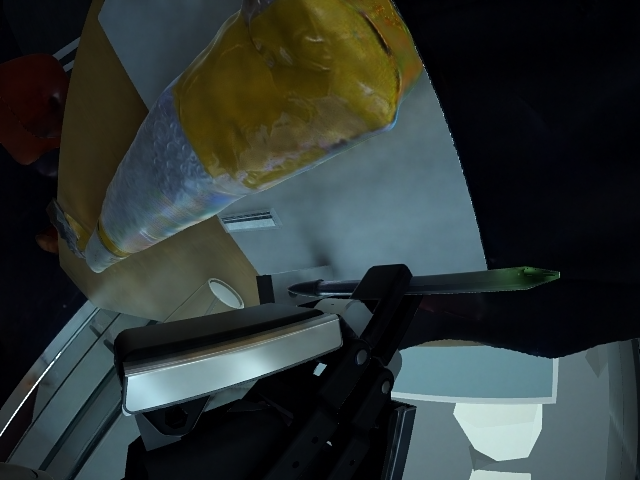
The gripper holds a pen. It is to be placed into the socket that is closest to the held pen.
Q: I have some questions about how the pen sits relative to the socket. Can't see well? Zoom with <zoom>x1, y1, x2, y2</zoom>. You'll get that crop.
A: <zoom>250, 240, 350, 340</zoom>
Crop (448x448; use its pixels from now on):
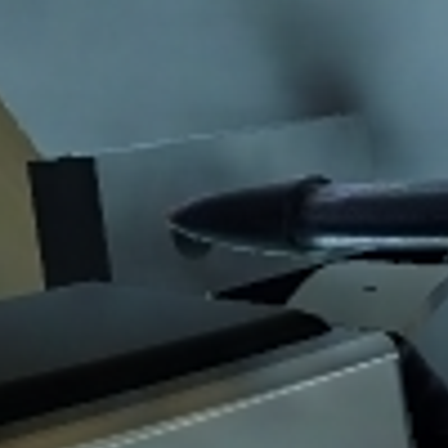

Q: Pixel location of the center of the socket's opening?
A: [194, 231]

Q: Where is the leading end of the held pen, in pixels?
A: [171, 217]

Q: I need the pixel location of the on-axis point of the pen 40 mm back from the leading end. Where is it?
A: [375, 212]

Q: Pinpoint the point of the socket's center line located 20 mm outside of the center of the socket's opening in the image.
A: [298, 226]

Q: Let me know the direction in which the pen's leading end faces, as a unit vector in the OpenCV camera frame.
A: [-0.66, 0.14, 0.74]

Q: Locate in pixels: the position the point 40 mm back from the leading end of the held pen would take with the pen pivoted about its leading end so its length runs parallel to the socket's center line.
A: [404, 203]

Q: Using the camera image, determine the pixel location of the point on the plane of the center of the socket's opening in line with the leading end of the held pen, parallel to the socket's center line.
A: [152, 218]

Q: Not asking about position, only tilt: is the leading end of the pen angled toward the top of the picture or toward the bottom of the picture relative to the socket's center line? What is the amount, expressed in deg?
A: Up, 1 degree

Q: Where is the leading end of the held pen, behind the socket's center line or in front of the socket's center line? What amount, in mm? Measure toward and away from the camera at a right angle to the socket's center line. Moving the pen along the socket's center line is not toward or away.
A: In front, 7.7 mm

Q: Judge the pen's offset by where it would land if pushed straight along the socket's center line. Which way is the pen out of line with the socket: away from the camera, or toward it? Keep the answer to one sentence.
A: It is out of line toward the camera.

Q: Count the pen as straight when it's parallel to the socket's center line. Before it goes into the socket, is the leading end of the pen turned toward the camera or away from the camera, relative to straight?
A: away

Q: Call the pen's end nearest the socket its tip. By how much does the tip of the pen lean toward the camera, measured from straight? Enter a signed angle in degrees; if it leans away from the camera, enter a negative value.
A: -7°
